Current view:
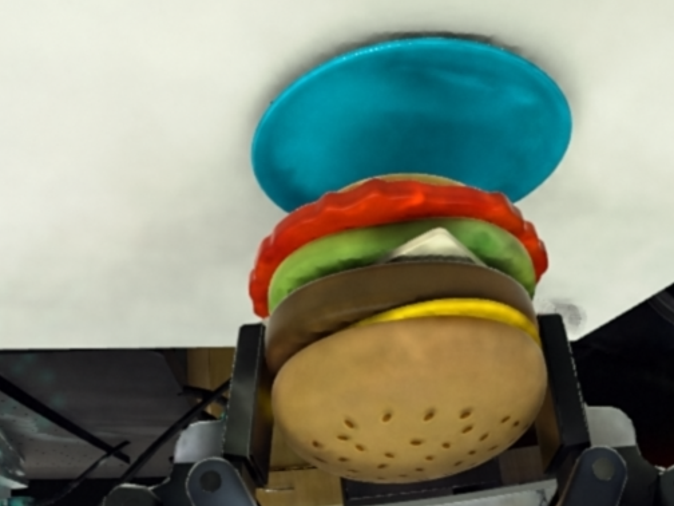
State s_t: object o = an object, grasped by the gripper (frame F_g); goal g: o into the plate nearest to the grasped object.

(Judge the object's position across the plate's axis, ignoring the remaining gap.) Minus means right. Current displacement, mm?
9.6 mm

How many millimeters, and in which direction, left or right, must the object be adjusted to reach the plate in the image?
9.6 mm, right

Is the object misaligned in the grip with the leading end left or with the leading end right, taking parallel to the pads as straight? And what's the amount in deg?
Left, 5 degrees

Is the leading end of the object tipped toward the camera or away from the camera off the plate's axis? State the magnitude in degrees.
Away, 10 degrees

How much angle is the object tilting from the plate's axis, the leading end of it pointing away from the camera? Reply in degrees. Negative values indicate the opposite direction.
10

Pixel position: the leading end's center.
(394, 246)

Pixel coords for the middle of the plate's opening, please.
(413, 158)

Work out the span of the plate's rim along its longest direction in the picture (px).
306 px

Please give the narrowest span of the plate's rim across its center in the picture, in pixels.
180 px

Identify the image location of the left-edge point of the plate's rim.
(264, 184)

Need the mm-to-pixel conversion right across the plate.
3.2

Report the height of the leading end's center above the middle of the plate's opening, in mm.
29.7 mm

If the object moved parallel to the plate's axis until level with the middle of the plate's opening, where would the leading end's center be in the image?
(382, 163)

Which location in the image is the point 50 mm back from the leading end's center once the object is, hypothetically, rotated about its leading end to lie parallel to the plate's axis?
(418, 418)
